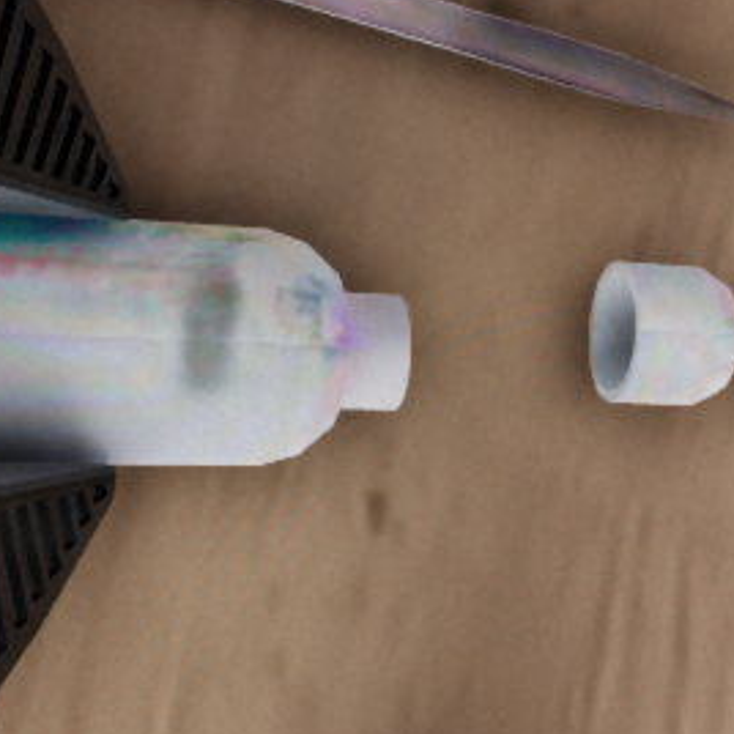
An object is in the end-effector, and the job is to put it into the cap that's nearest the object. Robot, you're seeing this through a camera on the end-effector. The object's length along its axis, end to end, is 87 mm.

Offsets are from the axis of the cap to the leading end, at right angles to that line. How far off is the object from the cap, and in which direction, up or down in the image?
4 mm down
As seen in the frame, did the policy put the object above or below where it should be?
Below
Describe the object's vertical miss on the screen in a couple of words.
Too far down
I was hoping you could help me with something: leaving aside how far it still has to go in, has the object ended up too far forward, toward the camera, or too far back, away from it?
back
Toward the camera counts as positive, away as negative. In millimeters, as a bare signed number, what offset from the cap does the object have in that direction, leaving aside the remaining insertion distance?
-2
